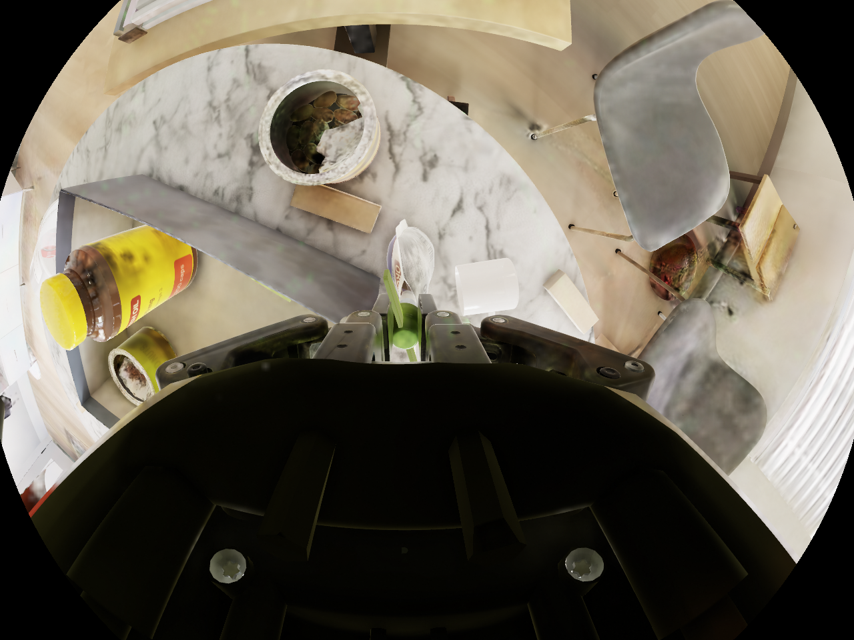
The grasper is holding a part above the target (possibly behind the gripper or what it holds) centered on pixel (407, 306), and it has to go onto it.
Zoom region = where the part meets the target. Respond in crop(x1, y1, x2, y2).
crop(340, 280, 440, 380)
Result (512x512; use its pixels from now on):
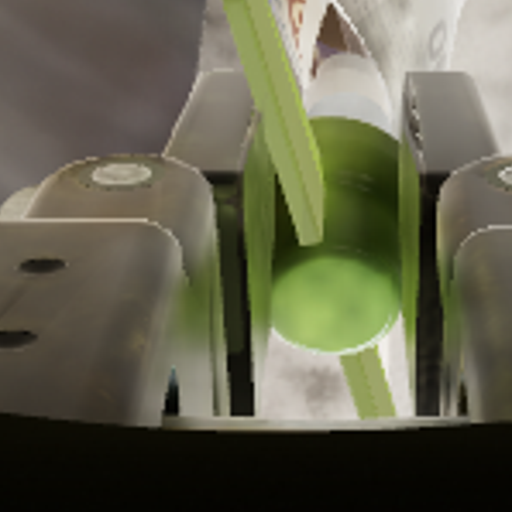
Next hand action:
Swing the part's back end 10 deg closer to the camera, pivoting on its leading end. Shift the part 1.6 mm right. Then push it straight on.
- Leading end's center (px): (331, 178)
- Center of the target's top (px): (346, 135)
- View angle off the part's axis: 34 deg
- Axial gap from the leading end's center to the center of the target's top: 10.8 mm
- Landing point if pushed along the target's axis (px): (330, 137)
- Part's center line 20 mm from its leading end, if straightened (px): (333, 270)
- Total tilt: 10 deg
